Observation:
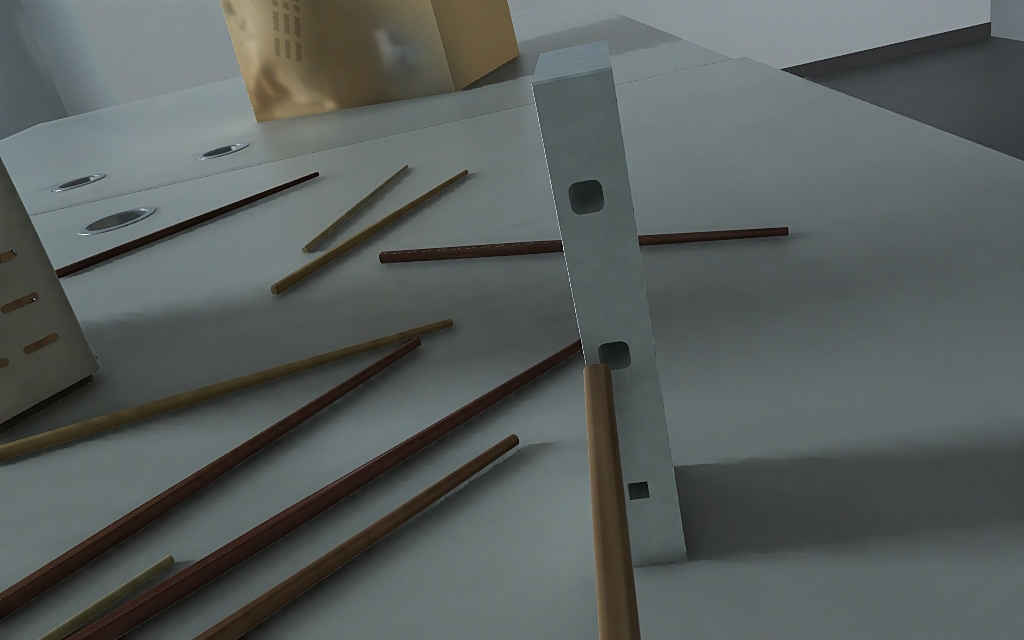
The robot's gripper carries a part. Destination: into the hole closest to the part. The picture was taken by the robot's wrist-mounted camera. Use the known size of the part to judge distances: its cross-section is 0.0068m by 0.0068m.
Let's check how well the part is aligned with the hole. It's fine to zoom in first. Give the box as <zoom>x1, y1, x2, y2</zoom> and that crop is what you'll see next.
<zoom>510, 320, 640, 450</zoom>
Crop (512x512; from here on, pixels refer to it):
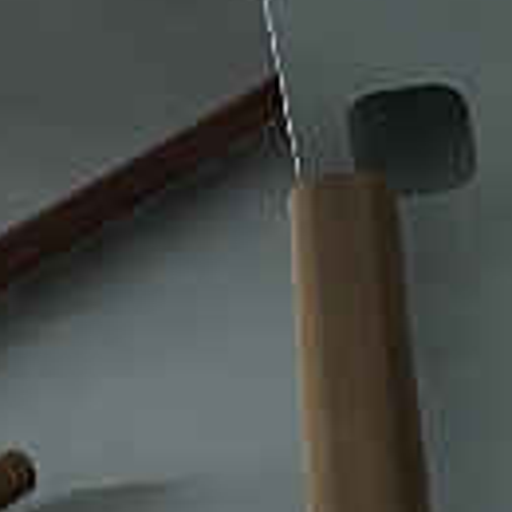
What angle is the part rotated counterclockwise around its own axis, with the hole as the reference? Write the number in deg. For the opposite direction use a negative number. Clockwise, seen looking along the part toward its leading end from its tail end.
-2
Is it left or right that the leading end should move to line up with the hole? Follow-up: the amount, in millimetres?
Right, 4.5 mm
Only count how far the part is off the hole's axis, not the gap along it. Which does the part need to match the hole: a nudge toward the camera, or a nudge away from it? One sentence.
It needs a nudge toward the camera.
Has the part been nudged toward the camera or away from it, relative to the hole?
Away from it
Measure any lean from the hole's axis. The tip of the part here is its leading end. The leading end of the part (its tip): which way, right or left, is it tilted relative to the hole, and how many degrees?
Left, 2°
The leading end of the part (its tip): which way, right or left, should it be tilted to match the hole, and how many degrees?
Right, 2°
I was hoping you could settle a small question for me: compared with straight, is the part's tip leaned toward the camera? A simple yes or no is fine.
Yes
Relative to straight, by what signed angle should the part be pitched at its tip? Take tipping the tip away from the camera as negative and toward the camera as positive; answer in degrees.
-4°
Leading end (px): (345, 211)
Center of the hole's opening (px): (411, 141)
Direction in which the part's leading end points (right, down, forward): [0.04, -0.49, 0.87]
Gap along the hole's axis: 5.9 mm
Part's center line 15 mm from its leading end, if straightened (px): (349, 334)
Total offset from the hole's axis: 4.8 mm
